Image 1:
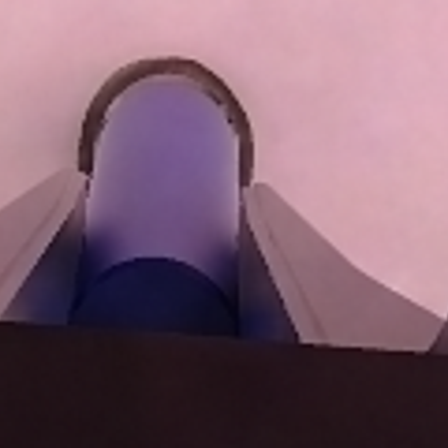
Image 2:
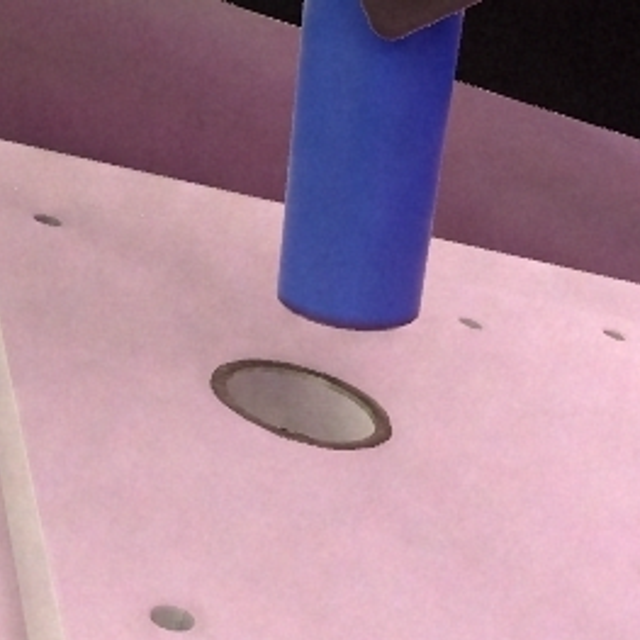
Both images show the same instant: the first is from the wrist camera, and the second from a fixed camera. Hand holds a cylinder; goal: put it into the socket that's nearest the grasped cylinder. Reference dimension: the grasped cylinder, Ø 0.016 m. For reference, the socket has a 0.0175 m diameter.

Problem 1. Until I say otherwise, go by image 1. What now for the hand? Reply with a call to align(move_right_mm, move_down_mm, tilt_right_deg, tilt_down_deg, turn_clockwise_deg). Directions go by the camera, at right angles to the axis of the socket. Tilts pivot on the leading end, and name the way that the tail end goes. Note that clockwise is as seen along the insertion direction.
align(-0.1, 1.6, 1, -10, 0)
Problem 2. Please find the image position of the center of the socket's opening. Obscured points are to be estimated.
(166, 155)
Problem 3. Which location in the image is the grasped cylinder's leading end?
(167, 156)
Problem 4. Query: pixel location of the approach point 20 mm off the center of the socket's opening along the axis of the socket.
(166, 184)
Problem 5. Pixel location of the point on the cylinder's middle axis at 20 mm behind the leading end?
(162, 226)
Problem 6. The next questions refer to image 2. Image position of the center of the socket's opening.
(302, 402)
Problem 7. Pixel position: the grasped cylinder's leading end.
(348, 306)
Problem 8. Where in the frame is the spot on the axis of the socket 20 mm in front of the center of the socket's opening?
(352, 239)
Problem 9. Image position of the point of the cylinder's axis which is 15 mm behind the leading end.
(364, 171)
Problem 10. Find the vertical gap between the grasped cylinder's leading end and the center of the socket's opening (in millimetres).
12.6
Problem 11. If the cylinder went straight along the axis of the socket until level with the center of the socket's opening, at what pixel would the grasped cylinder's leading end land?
(316, 406)
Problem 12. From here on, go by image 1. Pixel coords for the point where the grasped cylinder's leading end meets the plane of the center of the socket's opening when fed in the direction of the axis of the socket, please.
(167, 140)
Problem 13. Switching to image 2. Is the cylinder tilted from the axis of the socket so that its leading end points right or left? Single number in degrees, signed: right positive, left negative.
10
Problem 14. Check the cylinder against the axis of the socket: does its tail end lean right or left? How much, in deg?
10° left
